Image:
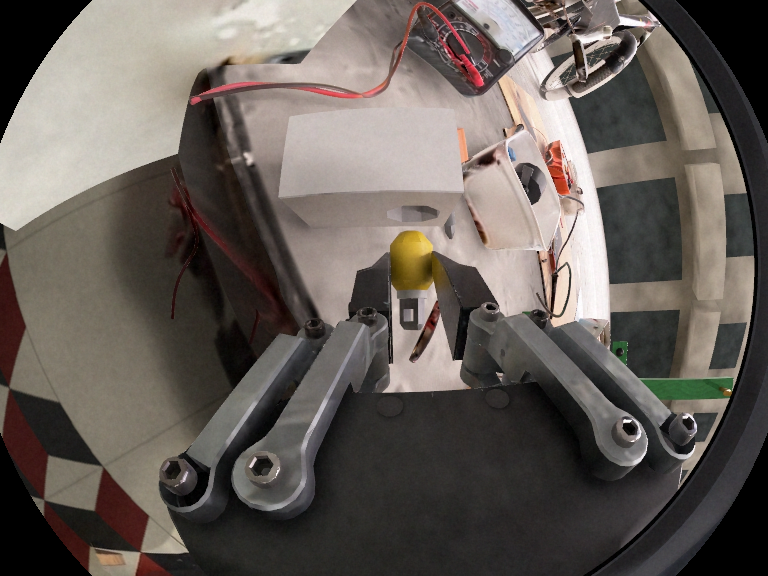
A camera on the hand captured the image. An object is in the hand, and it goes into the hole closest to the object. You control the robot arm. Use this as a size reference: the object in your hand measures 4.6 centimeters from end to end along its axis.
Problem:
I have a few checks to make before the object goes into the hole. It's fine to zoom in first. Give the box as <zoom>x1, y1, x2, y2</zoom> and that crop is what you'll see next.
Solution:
<zoom>310, 200, 490, 380</zoom>
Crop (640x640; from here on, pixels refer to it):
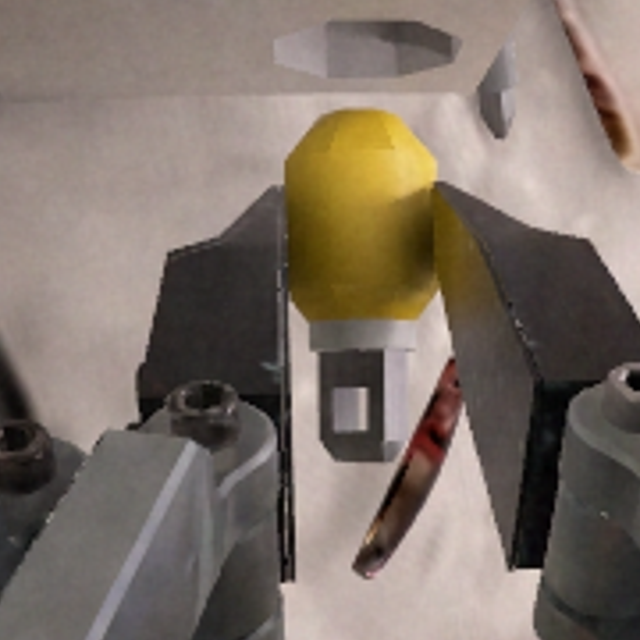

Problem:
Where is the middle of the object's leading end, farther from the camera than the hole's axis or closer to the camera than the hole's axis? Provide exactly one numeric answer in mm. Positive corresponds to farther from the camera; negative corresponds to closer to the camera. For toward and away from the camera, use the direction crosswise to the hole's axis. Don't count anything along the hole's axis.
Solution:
1.5

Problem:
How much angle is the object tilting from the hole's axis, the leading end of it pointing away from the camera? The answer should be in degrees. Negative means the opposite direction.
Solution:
1

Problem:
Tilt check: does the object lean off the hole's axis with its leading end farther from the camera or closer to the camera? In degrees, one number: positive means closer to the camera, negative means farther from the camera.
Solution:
-1

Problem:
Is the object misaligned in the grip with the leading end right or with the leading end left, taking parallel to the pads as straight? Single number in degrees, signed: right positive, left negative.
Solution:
1
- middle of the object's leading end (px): [357, 117]
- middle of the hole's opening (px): [367, 51]
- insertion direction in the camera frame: [-0.01, -1.00, 0.06]
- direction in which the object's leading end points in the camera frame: [-0.01, -1.00, 0.07]
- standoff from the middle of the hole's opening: 9.0 mm
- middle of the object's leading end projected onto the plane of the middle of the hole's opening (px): [355, 54]
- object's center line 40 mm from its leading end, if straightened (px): [362, 413]
